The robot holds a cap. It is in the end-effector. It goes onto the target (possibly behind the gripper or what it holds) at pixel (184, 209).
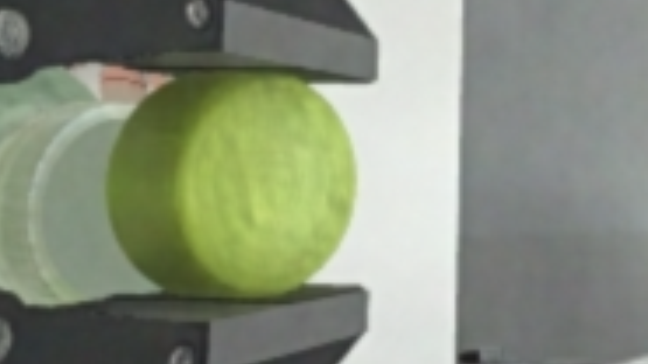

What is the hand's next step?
Tilt the cap's back end 10.1 deg to the far side, pivoting on its leading end. Shift the cap 3.4 mm toward the bottom of the picture and 2.1 mm to the far side. Then slide it straight on.

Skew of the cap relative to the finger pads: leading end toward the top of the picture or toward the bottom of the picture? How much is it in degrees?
1.0 deg down
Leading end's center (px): [214, 183]
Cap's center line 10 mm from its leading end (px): [268, 183]
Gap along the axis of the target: 6.5 mm
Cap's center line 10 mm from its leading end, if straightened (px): [279, 182]
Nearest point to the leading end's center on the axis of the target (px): [225, 208]
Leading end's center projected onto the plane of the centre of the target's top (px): [173, 184]
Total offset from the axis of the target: 4.0 mm
